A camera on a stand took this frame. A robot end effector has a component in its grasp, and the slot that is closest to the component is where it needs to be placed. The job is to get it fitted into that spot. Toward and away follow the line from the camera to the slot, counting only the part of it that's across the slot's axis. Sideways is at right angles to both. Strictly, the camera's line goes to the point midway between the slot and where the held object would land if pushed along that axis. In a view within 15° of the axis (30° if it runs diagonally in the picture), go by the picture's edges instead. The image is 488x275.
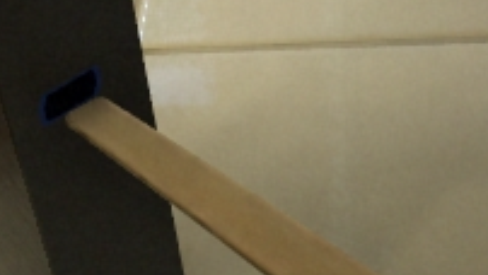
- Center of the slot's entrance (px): [70, 95]
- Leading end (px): [83, 109]
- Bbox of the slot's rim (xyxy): [44, 70, 96, 120]
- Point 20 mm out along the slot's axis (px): [189, 183]
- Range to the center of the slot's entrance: 10.8 cm
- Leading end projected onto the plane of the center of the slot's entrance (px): [68, 97]
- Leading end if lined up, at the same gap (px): [86, 107]

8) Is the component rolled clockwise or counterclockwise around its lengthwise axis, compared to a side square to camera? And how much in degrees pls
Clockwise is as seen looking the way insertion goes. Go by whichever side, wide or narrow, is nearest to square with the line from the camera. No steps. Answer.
27 degrees clockwise

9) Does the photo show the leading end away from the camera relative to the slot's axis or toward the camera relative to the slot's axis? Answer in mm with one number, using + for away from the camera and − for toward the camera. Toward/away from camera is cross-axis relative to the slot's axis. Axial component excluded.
-0.1

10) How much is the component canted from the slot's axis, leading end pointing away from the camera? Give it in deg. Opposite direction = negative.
13

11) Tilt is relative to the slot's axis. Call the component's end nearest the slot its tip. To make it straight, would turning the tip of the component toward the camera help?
Yes

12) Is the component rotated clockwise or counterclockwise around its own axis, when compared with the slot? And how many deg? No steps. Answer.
2 degrees counterclockwise
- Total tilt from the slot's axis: 13 degrees
